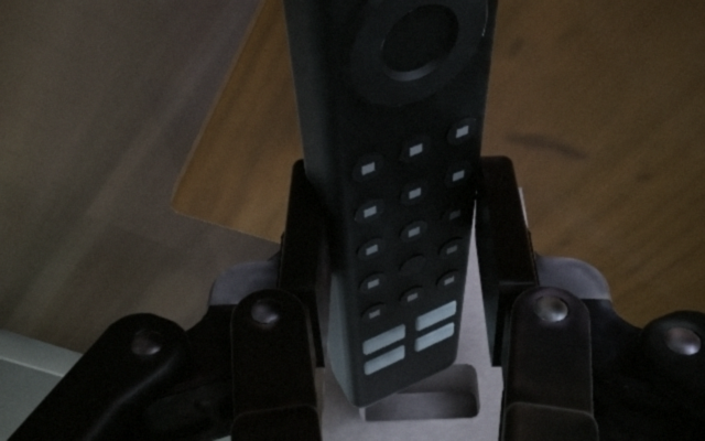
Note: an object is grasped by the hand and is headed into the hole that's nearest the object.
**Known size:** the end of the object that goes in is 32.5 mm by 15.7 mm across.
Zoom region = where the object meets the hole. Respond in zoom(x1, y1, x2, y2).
zoom(160, 0, 600, 440)
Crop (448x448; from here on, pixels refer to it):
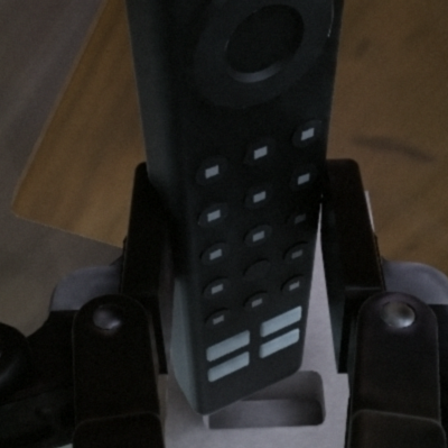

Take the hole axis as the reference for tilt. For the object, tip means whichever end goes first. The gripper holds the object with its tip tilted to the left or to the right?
The tip is tilted to the left.

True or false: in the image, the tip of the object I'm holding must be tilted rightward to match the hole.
True

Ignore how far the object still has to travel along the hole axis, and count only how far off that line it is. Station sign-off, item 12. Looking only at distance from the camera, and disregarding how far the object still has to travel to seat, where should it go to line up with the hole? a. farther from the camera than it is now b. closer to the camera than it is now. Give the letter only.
b

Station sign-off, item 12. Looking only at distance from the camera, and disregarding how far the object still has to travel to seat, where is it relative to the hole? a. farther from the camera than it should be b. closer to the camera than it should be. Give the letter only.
a

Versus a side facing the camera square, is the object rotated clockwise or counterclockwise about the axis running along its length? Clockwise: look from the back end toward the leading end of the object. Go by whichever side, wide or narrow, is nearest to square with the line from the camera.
counterclockwise

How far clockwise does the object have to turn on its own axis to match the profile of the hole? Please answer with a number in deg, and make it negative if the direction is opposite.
27

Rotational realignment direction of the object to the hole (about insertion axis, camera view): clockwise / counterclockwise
clockwise

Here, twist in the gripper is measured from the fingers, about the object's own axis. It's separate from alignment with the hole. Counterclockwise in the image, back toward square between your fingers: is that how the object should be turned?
No

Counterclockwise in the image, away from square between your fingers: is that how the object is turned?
Yes

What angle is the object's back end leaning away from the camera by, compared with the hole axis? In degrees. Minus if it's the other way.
-1

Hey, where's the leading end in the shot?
(239, 375)

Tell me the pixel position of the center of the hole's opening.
(263, 399)

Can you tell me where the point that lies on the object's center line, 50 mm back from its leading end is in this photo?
(239, 266)

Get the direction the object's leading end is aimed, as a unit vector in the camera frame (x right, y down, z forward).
[0.04, 0.62, 0.78]

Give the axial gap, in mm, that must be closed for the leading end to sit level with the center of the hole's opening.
8 mm

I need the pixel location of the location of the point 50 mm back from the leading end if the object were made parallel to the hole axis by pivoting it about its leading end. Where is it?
(224, 266)

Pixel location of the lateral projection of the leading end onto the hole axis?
(261, 385)

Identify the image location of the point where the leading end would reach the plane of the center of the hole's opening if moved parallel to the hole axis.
(241, 389)
